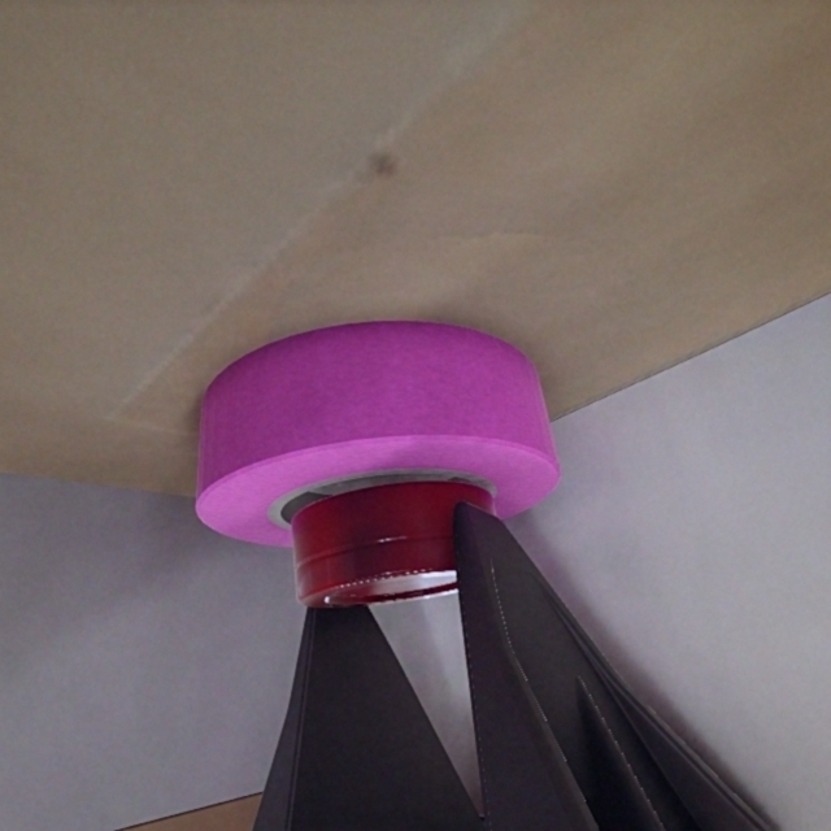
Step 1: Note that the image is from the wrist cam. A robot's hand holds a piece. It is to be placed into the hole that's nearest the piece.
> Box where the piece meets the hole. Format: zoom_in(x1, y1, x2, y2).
zoom_in(190, 290, 610, 710)
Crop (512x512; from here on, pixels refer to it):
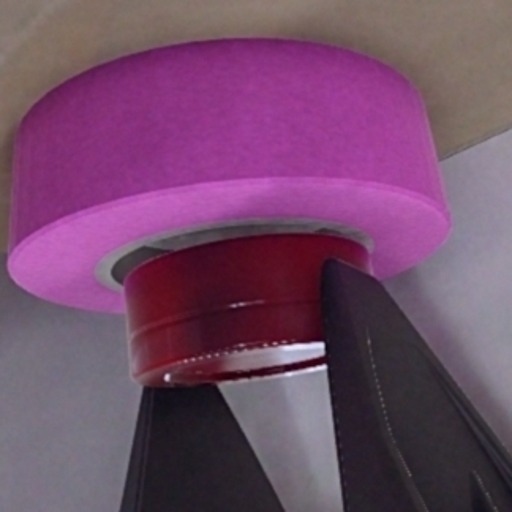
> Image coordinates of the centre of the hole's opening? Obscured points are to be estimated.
(237, 265)
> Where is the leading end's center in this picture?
(248, 271)
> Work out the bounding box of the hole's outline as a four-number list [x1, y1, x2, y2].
[110, 223, 358, 296]
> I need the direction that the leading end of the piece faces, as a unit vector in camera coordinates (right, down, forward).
[-0.13, -0.90, 0.41]
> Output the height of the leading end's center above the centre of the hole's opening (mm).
2
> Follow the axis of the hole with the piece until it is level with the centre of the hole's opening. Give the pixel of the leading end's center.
(247, 261)
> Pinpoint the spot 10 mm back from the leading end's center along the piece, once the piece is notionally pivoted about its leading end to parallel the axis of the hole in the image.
(253, 326)
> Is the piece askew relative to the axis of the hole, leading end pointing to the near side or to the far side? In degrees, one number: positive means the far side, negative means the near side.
-1
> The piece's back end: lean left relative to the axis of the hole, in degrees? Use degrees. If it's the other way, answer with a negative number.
-1
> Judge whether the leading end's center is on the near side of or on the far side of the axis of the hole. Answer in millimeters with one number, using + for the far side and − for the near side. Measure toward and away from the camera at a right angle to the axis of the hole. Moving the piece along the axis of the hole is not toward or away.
-2
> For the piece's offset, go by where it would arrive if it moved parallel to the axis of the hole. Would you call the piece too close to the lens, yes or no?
Yes
